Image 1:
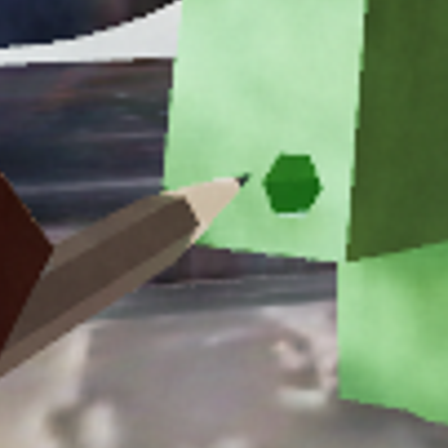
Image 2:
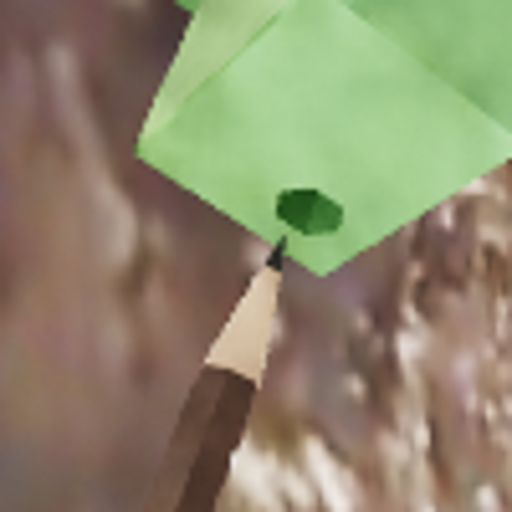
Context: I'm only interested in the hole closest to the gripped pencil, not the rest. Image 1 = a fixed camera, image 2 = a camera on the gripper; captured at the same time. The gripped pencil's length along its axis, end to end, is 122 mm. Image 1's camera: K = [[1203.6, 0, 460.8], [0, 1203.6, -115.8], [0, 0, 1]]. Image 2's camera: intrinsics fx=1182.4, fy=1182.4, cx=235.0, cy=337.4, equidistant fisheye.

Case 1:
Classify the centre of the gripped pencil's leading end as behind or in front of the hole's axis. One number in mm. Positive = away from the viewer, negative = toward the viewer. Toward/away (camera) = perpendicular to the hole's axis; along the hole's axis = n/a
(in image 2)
-2.0
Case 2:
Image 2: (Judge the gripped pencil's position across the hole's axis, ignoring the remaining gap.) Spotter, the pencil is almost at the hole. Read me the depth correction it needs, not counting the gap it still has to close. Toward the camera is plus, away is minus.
-2.0 mm
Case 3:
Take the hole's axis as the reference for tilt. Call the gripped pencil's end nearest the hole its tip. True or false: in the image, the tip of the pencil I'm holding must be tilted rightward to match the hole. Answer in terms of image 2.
False
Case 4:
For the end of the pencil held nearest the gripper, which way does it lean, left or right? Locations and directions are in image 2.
left
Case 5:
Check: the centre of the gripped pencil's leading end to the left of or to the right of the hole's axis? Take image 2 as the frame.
left
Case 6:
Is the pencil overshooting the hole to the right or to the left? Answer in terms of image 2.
left
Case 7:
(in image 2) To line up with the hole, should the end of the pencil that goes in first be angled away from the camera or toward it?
away
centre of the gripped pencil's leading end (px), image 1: [248, 175]
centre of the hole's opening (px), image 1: [292, 185]
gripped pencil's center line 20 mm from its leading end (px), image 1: [151, 234]
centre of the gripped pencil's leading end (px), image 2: [284, 238]
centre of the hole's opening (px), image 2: [309, 212]
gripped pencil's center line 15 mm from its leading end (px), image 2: [234, 368]
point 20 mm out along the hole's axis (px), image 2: [262, 363]
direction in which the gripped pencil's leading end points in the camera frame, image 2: [0.34, -0.89, 0.30]
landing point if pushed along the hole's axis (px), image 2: [297, 195]
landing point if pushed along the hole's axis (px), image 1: [275, 173]
